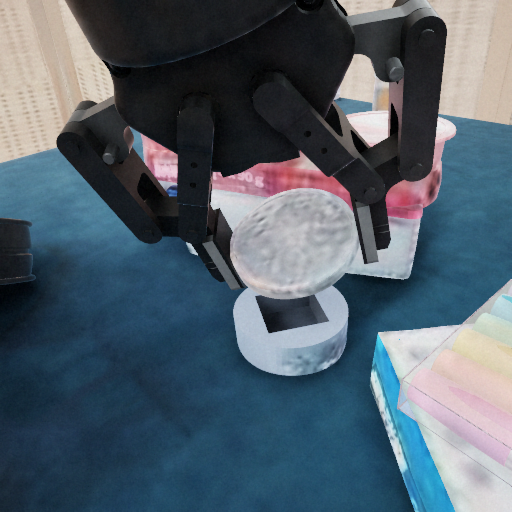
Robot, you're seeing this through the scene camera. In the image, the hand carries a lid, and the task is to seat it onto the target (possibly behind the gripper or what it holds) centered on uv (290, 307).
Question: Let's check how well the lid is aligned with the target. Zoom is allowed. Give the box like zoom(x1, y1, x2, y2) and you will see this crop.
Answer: zoom(120, 180, 400, 460)
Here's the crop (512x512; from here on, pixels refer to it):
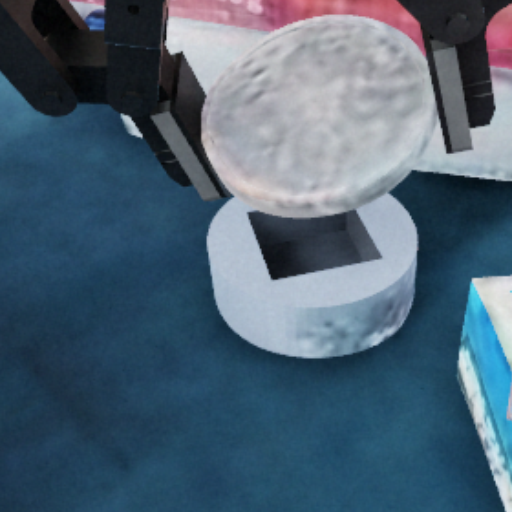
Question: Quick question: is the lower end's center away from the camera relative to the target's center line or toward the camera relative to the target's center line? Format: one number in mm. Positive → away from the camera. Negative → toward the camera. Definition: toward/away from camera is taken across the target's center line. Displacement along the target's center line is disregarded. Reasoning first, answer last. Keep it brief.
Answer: Lower end at [318, 118], target at [311, 233]
Gap along the axis ≈ 37.4 mm
Pushed straight on, it lands at [320, 232]
Its miss has a component of 1.4 px away from the camera
Scale that way ≈ 2.24 px/mm
Offset = 1.4 / 2.24 = 0.6 mm
Final answer: 0.6
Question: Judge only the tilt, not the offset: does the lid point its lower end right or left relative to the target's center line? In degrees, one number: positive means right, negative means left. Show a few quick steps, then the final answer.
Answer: Lower end at [318, 118]
10 mm back along its center line: [308, 94]
If it were straight, that would be at [317, 84]
The difference has a component of 9.4 px left
At about 4.0 px/mm, that's 9.4 / 4.0 = 2.4 mm
Its rear end leans asin(2.4 / 10) = 14° that way, so its lower end points right
Final answer: 14
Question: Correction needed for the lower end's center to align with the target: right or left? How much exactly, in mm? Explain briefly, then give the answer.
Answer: Lower end at [318, 118], target at [311, 233]
Gap along the axis ≈ 37.4 mm
Pushed straight on, it lands at [320, 232]
Its miss has a component of 9.6 px right
Scale that way ≈ 3.55 px/mm
Offset = 9.6 / 3.55 = 2.7 mm
Final answer: 2.7 mm left
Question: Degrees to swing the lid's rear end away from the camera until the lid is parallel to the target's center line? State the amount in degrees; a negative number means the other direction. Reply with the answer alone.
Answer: 20
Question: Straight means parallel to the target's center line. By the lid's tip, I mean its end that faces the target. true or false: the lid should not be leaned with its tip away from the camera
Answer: true
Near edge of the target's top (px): [312, 308]
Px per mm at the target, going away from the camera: 2.2
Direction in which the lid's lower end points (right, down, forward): [0.31, 0.58, 0.75]
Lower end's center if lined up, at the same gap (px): [307, 120]
